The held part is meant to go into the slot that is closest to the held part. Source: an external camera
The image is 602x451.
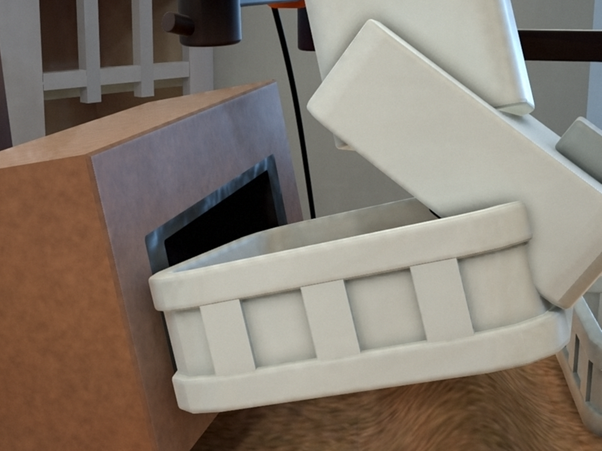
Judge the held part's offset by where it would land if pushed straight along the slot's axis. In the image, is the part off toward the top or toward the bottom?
Bottom

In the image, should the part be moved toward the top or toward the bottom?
Top

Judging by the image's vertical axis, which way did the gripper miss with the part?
Down

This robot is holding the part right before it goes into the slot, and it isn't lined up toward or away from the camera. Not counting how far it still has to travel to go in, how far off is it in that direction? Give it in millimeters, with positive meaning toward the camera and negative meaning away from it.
+27.3 mm

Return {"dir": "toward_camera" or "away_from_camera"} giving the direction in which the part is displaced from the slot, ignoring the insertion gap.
{"dir": "toward_camera"}

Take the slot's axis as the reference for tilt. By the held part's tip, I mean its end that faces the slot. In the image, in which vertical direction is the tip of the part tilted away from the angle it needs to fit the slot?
Down

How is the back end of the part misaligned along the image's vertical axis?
Tilted up

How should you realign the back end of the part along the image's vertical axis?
Tilt it down

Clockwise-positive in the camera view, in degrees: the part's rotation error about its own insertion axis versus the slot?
7°
